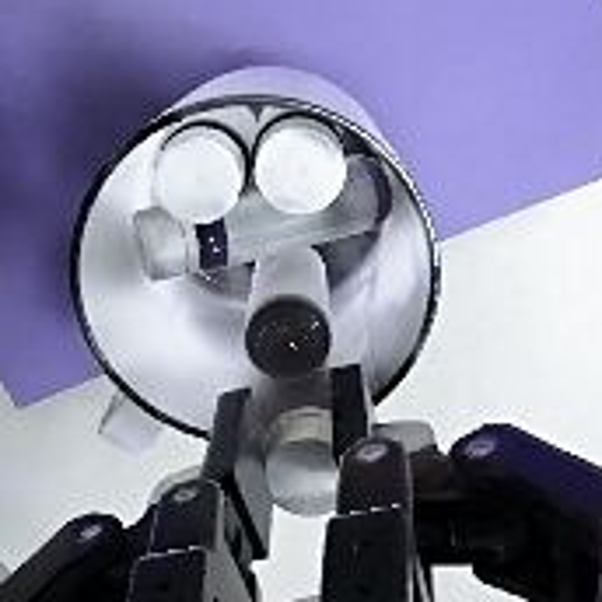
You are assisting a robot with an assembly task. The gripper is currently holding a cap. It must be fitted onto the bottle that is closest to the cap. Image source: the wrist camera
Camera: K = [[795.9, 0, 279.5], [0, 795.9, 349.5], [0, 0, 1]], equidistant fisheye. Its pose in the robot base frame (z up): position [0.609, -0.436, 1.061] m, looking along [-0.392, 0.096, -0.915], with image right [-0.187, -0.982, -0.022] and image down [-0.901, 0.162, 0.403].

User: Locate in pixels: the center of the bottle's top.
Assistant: (287,355)

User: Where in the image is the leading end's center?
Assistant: (309,447)

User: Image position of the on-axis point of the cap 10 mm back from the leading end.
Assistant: (309,470)

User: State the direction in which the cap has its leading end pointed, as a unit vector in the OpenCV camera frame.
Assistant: [0.03, -0.42, 0.91]

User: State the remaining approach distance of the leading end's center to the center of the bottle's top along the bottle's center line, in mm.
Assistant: 29.4 mm

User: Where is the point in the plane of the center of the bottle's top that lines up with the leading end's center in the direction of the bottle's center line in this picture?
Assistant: (308,390)

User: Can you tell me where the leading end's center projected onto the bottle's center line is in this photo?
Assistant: (285,408)

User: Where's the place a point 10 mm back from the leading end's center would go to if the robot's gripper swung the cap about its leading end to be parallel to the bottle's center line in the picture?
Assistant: (310,470)

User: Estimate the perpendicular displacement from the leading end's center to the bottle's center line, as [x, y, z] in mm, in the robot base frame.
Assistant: [11.2, 3.6, 0.0]

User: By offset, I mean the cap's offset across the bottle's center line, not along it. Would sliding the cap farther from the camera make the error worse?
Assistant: Yes

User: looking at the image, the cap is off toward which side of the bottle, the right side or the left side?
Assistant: the right side

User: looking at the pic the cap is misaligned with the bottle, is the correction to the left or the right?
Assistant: to the left

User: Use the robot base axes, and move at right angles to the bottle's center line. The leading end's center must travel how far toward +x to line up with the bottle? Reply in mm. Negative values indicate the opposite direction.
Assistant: +11.2

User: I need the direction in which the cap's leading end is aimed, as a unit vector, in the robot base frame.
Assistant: [0.01, -0.01, -1.00]
